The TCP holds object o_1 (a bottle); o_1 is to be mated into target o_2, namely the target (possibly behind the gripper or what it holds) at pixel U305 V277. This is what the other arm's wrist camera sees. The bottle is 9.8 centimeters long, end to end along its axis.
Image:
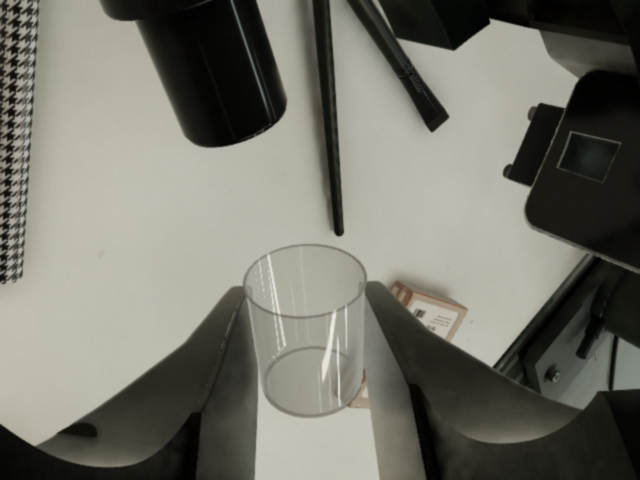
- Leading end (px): (237, 121)
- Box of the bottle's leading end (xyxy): [186, 94, 290, 151]
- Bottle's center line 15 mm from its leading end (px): (201, 26)
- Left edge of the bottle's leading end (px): (185, 137)
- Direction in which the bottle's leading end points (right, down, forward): [0.26, 0.77, 0.59]
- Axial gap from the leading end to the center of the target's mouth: 33.8 mm
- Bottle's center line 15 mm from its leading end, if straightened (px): (225, 20)
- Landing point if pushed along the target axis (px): (258, 301)

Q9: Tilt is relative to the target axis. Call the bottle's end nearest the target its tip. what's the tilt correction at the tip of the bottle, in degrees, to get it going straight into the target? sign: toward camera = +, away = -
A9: +3°

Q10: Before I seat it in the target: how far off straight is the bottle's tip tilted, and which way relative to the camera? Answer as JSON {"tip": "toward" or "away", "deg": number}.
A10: {"tip": "away", "deg": 3}

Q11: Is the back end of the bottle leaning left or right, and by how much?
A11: Left, 13°

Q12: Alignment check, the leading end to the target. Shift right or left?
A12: Right

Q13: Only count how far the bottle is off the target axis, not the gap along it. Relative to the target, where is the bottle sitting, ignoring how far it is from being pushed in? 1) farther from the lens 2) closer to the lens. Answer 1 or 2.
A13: 2

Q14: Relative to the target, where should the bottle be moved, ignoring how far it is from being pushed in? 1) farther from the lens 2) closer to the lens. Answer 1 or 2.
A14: 1
